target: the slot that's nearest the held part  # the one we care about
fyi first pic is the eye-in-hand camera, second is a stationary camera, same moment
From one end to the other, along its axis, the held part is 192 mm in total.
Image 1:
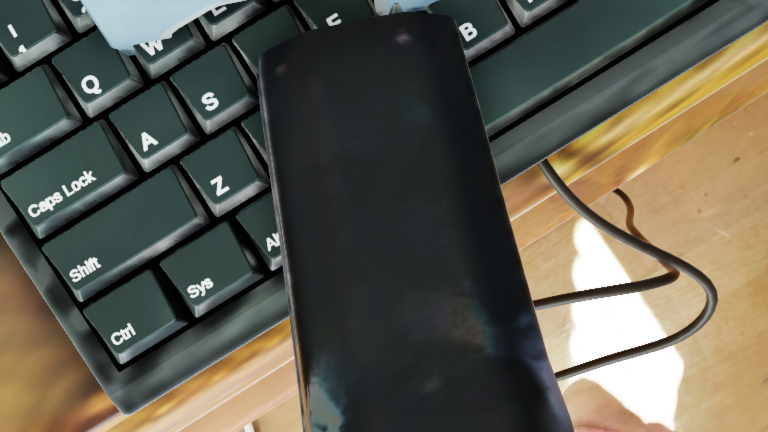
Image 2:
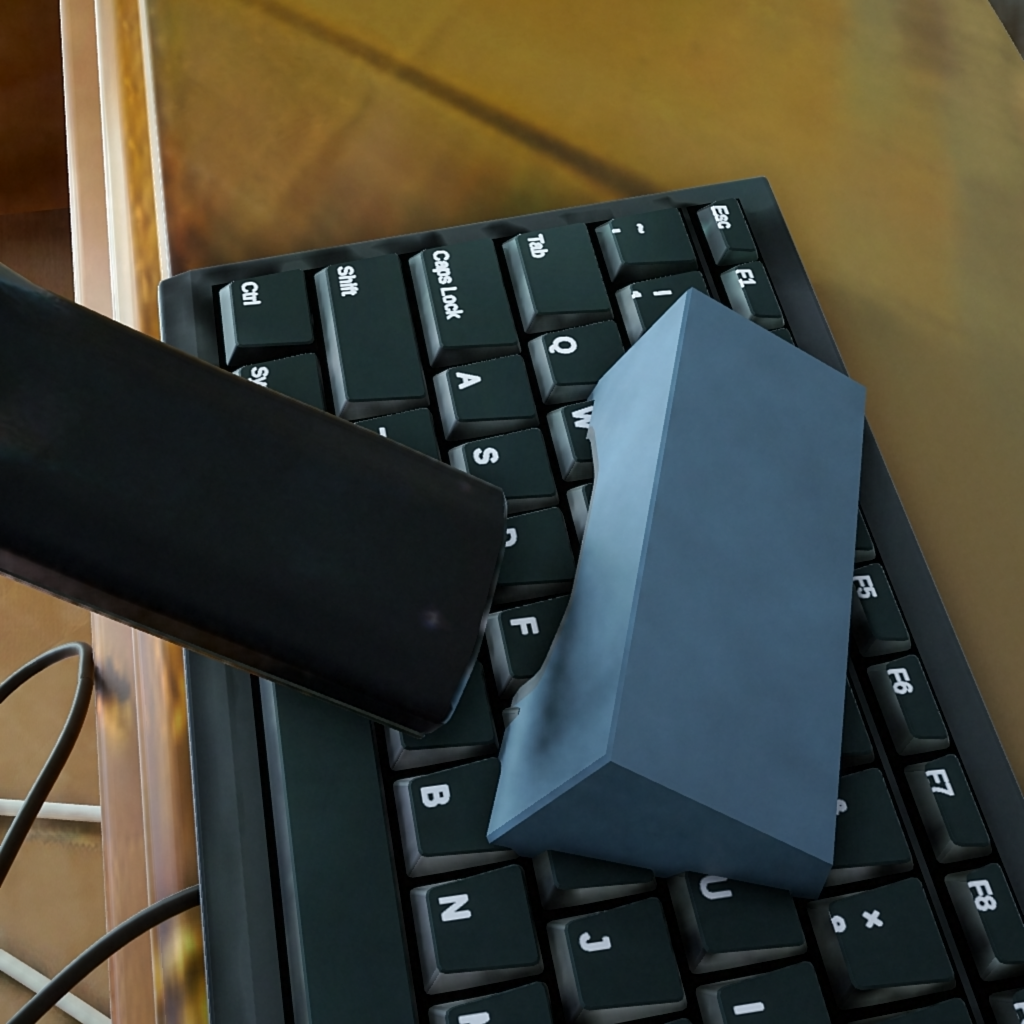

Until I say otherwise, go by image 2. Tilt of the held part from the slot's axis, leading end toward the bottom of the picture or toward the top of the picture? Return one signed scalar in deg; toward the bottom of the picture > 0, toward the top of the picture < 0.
-2

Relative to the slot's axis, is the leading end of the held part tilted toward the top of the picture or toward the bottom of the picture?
Up

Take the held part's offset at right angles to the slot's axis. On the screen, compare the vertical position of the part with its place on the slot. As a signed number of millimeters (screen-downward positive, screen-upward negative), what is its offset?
+14.0 mm

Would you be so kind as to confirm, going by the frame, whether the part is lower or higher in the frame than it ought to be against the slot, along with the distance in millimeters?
Lower, 14.0 mm

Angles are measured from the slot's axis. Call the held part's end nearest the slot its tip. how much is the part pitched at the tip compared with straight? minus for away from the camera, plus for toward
+2°

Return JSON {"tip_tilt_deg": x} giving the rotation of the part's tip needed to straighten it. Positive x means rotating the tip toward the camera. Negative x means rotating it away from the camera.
{"tip_tilt_deg": -2}

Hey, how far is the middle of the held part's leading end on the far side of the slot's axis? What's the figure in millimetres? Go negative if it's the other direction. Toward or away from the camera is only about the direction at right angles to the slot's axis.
-16.1

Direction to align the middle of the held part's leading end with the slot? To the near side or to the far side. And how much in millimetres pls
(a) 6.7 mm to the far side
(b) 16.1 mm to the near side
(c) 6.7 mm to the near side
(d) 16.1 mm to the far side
d
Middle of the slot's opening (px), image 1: (267, 23)
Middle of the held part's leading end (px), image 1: (351, 33)
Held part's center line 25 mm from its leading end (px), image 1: (366, 118)
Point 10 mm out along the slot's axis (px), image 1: (270, 53)
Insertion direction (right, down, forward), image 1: [-0.15, -0.86, 0.48]
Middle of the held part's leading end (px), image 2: (484, 602)
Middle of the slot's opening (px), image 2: (558, 547)
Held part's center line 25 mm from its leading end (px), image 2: (347, 541)
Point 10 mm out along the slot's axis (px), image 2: (510, 523)
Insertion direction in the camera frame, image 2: [0.85, 0.44, 0.28]
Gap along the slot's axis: 12.6 mm
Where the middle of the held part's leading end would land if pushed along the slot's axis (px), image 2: (549, 634)

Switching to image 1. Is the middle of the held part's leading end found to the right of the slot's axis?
Yes

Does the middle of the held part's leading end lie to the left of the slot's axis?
No
